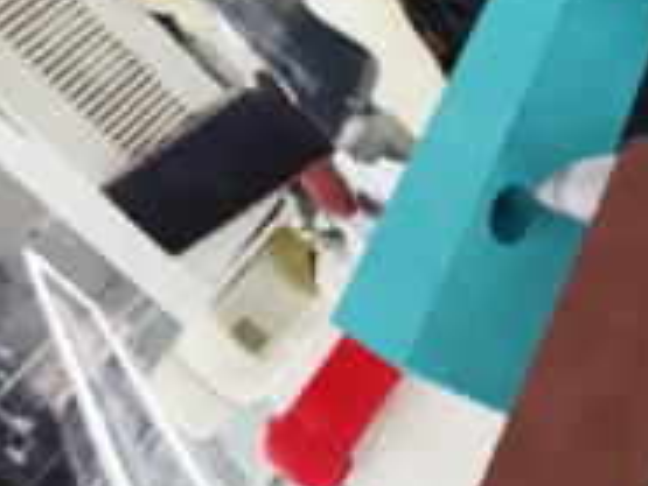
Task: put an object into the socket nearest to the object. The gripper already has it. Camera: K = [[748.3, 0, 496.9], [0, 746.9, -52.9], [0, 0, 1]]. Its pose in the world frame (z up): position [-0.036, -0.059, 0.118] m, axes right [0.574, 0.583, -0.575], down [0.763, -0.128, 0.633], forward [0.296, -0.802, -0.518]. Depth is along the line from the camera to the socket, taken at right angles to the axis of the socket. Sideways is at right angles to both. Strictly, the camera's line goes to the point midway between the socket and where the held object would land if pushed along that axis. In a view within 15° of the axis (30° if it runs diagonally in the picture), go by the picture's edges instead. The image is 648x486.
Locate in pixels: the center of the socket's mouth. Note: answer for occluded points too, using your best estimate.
(511, 214)

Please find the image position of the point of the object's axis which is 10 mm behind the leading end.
(569, 190)

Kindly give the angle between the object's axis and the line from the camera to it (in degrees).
38

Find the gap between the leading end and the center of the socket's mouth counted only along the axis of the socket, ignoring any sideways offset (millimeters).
2.7

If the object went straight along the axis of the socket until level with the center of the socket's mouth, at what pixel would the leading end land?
(527, 190)

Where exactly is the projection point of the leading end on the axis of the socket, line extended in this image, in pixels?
(520, 216)

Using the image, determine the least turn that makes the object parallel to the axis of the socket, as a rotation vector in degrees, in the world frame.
[7, 0, -6]

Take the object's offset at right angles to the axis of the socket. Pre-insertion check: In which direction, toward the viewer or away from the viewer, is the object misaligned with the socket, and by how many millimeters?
Away from the viewer, 2.6 mm

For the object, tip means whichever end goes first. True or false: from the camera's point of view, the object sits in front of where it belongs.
False

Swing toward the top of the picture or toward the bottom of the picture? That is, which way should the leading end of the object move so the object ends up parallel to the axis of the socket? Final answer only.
Up

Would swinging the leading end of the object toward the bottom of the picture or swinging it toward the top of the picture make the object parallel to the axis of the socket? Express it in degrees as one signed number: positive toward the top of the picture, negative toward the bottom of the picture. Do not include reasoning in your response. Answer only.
+9

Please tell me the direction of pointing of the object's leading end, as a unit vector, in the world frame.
[0.11, -0.99, 0.11]

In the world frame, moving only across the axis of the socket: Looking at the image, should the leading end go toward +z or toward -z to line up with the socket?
+z
